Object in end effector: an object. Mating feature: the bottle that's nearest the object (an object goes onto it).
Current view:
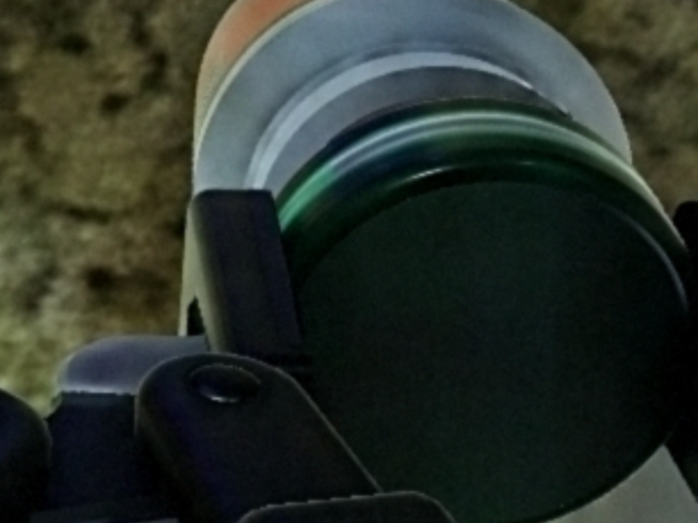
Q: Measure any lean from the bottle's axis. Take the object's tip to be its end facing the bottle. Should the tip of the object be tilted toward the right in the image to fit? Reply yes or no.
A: yes
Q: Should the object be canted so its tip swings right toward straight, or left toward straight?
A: Right
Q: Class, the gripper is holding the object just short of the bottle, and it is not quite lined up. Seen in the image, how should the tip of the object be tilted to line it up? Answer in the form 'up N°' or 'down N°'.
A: down 13°
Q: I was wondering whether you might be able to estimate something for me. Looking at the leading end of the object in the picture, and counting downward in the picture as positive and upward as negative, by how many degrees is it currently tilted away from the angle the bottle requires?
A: -13°
